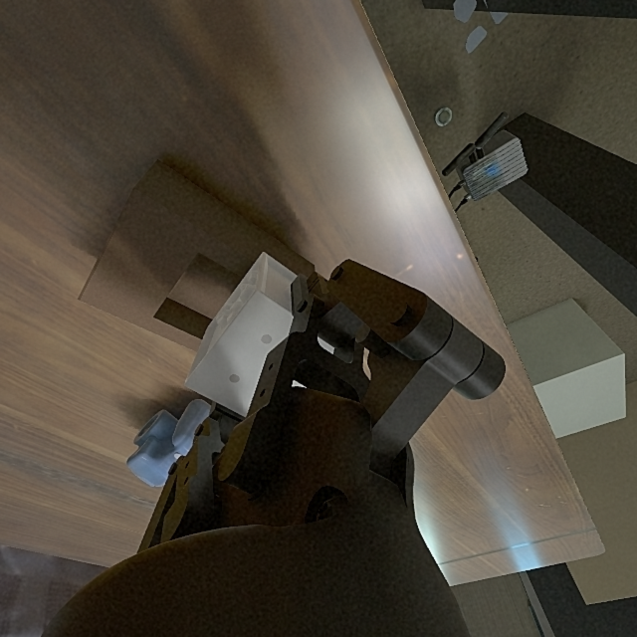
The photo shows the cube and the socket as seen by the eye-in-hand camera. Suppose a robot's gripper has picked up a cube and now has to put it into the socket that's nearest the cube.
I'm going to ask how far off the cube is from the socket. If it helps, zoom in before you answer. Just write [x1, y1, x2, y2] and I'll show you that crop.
[110, 140, 470, 500]
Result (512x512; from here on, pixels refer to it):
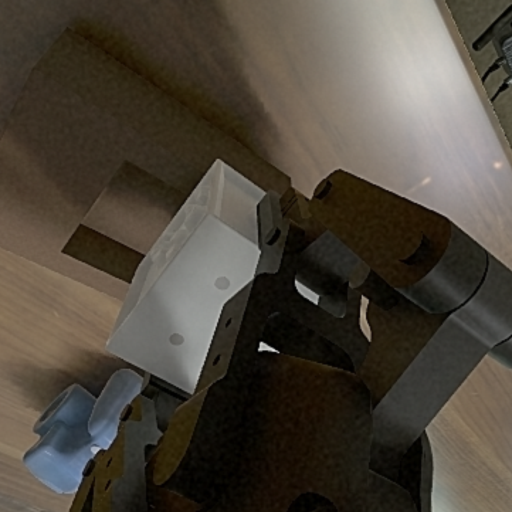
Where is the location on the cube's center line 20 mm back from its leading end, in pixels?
(234, 277)
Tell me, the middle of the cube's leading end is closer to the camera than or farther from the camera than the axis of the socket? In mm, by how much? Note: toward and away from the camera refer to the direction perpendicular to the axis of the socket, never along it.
10 mm closer
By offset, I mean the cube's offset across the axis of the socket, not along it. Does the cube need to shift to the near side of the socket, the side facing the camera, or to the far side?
far
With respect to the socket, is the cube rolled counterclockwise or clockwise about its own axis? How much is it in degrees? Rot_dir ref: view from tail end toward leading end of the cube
0°
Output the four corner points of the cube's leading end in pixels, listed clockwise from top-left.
(217, 157), (332, 239), (250, 332), (137, 266)
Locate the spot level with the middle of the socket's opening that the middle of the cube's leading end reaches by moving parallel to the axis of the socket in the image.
(236, 233)
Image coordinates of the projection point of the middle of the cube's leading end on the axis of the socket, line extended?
(150, 261)
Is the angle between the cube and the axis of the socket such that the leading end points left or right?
Right
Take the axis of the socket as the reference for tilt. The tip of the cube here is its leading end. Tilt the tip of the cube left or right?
Left
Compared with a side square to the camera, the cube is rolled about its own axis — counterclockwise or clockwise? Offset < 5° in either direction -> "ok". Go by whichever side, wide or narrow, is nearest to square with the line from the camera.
Clockwise
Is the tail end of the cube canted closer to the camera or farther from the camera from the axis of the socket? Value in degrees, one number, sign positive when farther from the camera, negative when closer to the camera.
-15
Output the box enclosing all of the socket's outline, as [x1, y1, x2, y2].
[60, 158, 250, 306]
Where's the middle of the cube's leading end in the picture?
(235, 252)
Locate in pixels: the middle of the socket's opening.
(155, 241)
